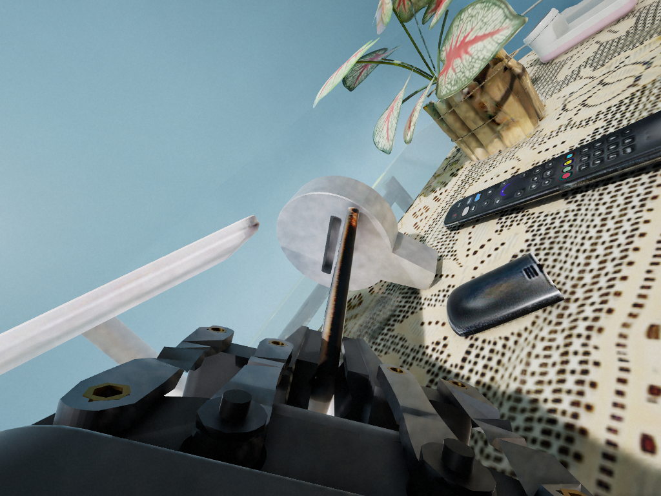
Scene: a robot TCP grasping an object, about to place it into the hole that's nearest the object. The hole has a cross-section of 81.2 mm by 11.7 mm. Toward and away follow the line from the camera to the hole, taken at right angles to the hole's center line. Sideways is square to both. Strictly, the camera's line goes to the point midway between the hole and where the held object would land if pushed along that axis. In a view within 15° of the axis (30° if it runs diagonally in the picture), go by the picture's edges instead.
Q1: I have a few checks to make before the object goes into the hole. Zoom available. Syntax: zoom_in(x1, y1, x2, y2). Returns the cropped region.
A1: zoom_in(110, 80, 470, 440)
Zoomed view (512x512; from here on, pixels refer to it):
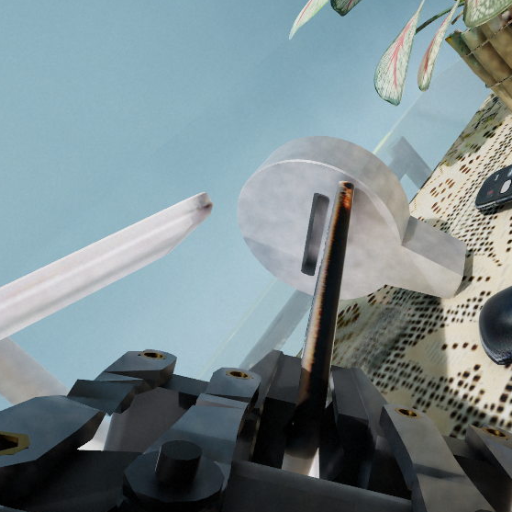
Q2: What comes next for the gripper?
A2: Tilt the object's rear end 10° left and 8° farther from the camera, pivoting on its leading end. Shift the object 10 mm left and 25 mm farther from the camera. Then push it straight in.
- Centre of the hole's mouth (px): [314, 238]
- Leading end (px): [335, 226]
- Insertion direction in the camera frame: [0.34, -0.61, 0.72]
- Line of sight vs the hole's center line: 44°
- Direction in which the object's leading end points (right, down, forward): [0.15, -0.59, 0.79]
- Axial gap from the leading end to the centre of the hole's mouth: 5 mm
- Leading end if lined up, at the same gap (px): [311, 242]
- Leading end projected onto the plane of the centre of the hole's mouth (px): [338, 222]
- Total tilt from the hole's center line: 12°
